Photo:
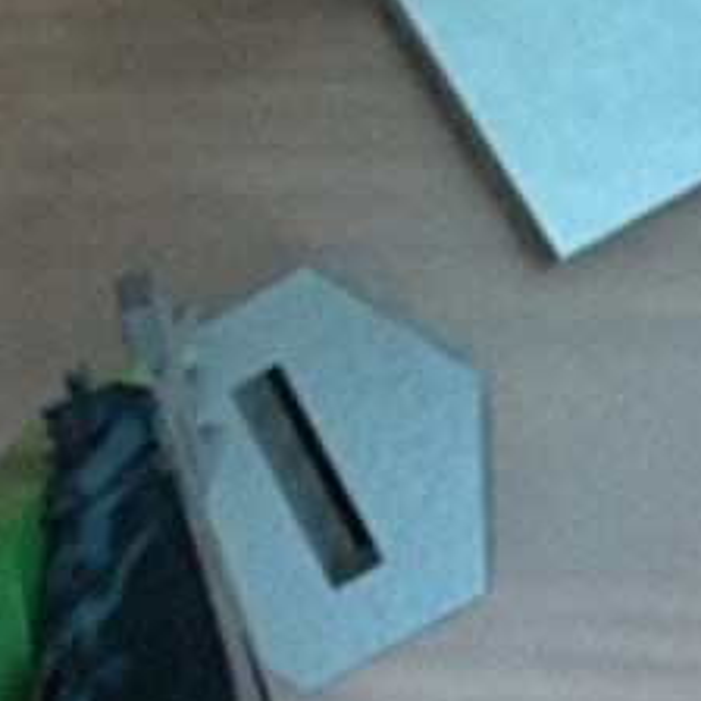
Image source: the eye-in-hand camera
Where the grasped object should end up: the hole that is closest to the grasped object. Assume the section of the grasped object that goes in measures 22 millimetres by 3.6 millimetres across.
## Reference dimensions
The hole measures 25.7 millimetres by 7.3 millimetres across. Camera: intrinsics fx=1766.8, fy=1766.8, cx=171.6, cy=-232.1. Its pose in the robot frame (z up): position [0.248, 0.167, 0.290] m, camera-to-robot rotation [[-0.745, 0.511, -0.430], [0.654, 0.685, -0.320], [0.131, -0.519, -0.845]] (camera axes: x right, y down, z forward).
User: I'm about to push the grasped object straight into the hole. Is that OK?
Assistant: Not yet. Swing the grasped object's tail end 6.0° left and 4.2° up in the image, pivoting on its leading end. Roll it 15.1° counterclockwise, as seen from its tail end. Shift the grasped object 10 mm right and 16 mm down in the image. Then slide it straight in.

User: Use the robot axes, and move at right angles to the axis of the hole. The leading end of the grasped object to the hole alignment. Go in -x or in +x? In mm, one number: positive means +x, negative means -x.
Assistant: +3

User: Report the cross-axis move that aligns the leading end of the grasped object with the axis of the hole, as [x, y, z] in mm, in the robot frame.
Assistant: [2.6, 18.8, -1.3]

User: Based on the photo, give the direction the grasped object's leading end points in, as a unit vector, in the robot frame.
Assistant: [-0.40, -0.12, -0.91]

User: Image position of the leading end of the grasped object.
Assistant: (188, 345)

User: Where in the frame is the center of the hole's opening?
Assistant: (305, 474)

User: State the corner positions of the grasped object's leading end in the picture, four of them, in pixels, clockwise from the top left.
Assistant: (150, 260), (180, 252), (226, 433), (195, 441)

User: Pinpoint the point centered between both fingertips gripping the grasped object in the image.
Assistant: (33, 449)

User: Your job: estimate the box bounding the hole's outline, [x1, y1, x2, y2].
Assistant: [228, 361, 386, 592]

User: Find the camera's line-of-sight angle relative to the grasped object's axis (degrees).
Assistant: 9.4

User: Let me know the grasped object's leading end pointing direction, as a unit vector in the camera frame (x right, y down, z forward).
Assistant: [0.10, 0.18, 0.98]

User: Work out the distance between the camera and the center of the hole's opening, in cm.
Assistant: 23.0 cm

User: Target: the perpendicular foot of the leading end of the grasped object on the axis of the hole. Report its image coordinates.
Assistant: (280, 499)

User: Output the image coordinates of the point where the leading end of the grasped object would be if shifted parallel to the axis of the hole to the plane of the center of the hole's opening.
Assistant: (220, 335)
